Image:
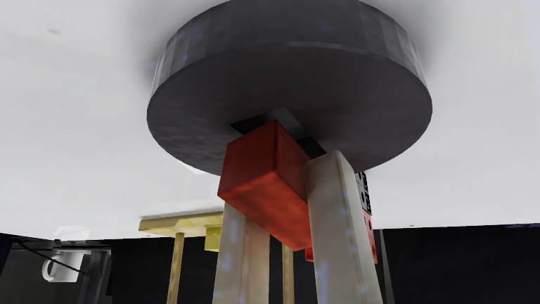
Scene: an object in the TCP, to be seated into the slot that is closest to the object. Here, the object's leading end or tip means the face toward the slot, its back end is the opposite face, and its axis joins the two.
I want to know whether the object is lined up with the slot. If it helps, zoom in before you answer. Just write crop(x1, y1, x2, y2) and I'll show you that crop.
crop(150, 30, 350, 230)
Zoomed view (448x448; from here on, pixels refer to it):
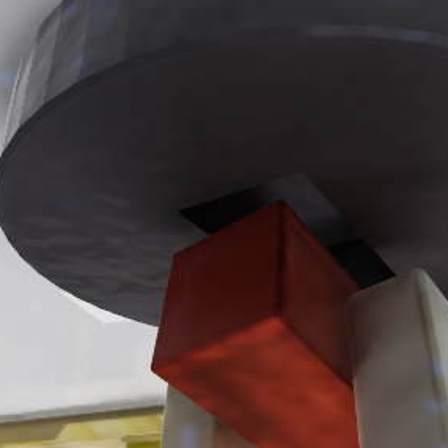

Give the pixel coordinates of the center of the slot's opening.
(304, 253)

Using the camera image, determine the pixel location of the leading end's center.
(304, 309)

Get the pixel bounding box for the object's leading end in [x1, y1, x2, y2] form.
[170, 196, 419, 389]

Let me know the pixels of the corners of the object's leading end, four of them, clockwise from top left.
(170, 253), (283, 196), (419, 356), (320, 389)

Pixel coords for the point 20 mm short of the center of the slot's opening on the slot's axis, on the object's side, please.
(306, 333)

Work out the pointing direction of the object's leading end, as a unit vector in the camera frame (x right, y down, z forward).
[0.04, -0.73, 0.68]

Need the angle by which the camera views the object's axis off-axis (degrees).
50.1

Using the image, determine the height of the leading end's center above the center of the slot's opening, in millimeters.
14.1

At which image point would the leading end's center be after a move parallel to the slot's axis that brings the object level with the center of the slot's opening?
(303, 253)

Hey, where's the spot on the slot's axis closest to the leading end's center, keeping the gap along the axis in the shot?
(306, 308)

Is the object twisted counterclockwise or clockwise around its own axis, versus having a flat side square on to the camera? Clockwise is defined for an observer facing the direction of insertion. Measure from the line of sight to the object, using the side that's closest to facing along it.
counterclockwise

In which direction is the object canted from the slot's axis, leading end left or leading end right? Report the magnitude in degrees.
1.0° right

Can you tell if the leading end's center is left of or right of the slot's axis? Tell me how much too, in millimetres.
0.3 mm left

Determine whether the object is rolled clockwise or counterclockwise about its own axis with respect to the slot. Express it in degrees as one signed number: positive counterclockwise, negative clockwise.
+5.4

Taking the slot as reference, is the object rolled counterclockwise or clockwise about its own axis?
counterclockwise

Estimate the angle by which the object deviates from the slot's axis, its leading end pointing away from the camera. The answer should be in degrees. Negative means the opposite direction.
+18.5

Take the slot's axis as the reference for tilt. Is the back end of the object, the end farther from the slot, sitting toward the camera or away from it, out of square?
Toward the camera
